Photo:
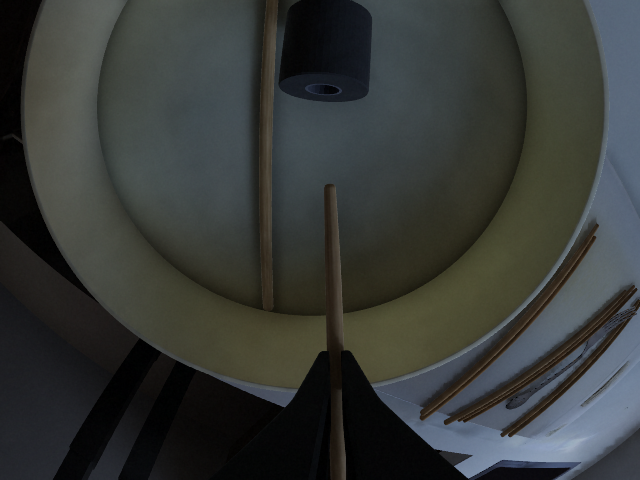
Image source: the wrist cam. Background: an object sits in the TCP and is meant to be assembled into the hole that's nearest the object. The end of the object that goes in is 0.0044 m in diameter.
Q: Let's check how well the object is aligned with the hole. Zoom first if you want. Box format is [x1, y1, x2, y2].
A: [200, 0, 490, 290]
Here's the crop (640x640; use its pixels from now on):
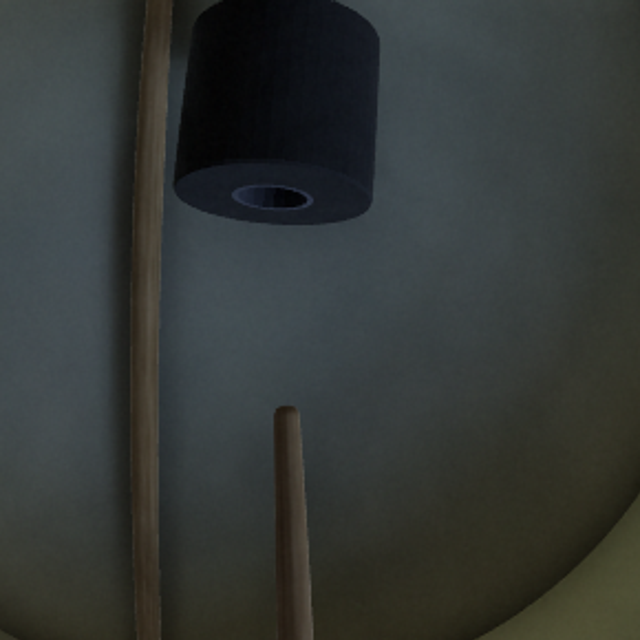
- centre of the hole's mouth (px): [272, 198]
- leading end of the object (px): [286, 405]
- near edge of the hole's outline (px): [272, 186]
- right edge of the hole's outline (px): [307, 200]
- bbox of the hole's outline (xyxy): [237, 186, 307, 208]
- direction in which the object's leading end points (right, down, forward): [-0.04, -0.99, -0.12]
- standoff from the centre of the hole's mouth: 3.1 cm
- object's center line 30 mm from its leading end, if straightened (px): [269, 609]
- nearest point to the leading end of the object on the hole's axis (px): [255, 403]
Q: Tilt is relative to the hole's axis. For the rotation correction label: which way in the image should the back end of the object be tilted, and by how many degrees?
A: Left, 7°
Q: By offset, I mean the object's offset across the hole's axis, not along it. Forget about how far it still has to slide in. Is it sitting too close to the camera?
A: Yes
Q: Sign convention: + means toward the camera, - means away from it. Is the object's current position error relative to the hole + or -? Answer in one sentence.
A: The error is +.
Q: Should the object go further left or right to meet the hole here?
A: left
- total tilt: 7°
